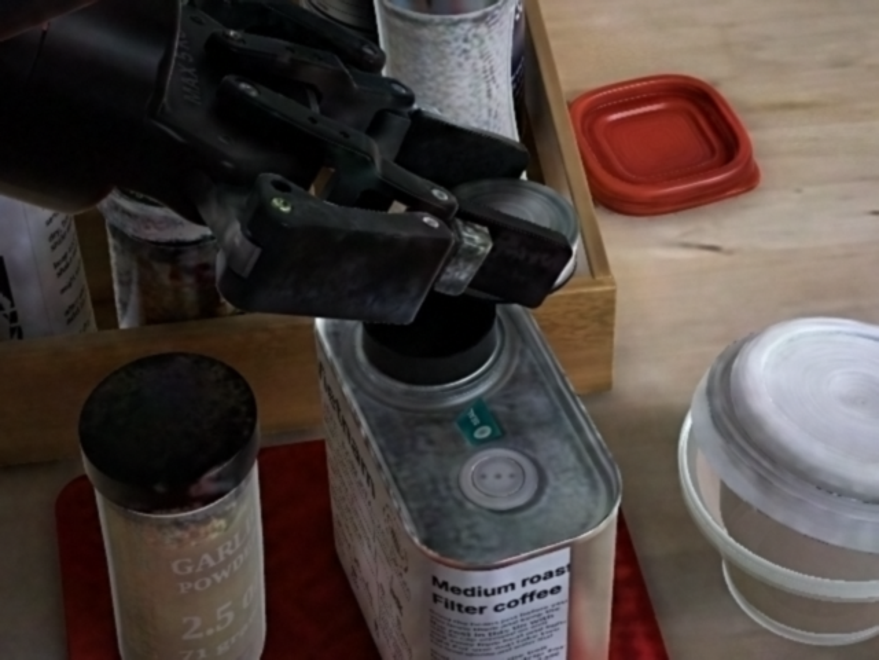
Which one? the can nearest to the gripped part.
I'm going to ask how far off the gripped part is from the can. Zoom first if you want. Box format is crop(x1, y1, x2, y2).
crop(240, 0, 700, 460)
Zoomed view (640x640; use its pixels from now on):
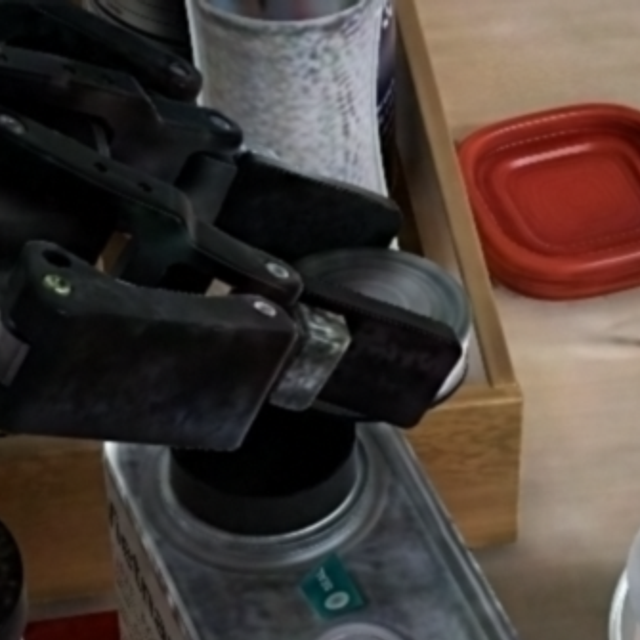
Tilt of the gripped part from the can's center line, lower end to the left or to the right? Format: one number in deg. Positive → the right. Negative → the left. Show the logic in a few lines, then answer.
Lower end at (363, 356)
10 mm back along its center line: (365, 318)
If it were straight, that would be at (363, 321)
The difference has a component of 1.9 px to the right
At about 4.93 px/mm, that's 1.9 / 4.93 = 0.4 mm
Its top leans asin(0.4 / 10) = 2° that way, so its lower end points to the left
=> -2
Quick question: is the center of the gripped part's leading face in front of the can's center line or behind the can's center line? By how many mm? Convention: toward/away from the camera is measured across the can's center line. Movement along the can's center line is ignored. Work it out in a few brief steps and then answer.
Lower end at (363, 356), can at (262, 431)
Gap along the axis ≈ 6.1 mm
Pushed straight on, it lands at (363, 378)
Its miss has a component of 51.6 px away from the viewer
Scale that way ≈ 3.46 px/mm
Offset = 51.6 / 3.46 = 14.9 mm
=> 14.9 mm behind
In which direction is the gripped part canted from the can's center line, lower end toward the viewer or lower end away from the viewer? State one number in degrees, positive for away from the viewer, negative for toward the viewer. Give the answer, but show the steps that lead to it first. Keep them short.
If it were straight, the gripped part would be seen about 46° from end-on
It's seen about 52° from end-on
Its top leans 52 - 46 = 6° away from the viewer, so its lower end points toward the viewer
=> -6
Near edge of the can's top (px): (262, 501)
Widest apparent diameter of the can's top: 189 px
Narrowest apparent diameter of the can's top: 135 px
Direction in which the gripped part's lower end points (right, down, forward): [-0.01, 0.77, 0.64]
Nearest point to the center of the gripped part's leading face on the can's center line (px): (261, 410)
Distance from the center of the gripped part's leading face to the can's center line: 25.8 mm
